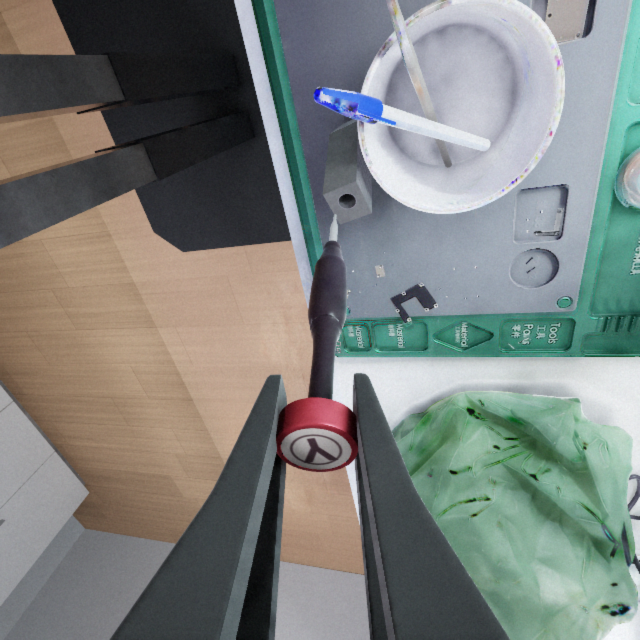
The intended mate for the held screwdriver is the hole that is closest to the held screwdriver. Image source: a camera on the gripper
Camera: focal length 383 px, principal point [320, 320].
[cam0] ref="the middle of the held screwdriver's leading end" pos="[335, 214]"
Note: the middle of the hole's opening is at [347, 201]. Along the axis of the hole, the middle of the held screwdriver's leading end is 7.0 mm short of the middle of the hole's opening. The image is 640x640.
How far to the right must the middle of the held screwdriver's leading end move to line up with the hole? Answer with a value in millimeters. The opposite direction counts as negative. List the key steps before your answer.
Leading end at [335, 214], hole at [347, 201]
Gap along the axis ≈ 7.0 mm
Pushed straight in, it lands at [335, 205]
Its miss has a component of 11.1 px to the left
Scale that way ≈ 2.02 px/mm
Offset = 11.1 / 2.02 = 5.5 mm
=> 5.5
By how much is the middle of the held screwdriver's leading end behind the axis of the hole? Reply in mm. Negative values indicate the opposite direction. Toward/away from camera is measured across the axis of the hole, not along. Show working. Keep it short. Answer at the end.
Leading end at [335, 214], hole at [347, 201]
Gap along the axis ≈ 7.0 mm
Pushed straight in, it lands at [335, 205]
Its miss has a component of 4.8 px away from the viewer
Scale that way ≈ 1.71 px/mm
Offset = 4.8 / 1.71 = 2.8 mm
=> 2.8
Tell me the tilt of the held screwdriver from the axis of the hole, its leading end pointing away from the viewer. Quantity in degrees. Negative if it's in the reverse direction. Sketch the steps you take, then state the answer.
Leading end at [335, 214]
50 mm back along its center line: [331, 266]
If it were straight, that would be at [329, 291]
The difference has a component of 22.5 px toward the viewer
At about 1.73 px/mm, that's 22.5 / 1.73 = 13.0 mm
Its tail end leans asin(13.0 / 50) = 15° that way, so its leading end points away from the viewer
=> 15
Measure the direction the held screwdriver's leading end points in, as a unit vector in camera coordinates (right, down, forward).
[0.06, -0.61, 0.79]
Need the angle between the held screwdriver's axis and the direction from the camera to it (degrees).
23°
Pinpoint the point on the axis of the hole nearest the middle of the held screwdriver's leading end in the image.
[346, 210]
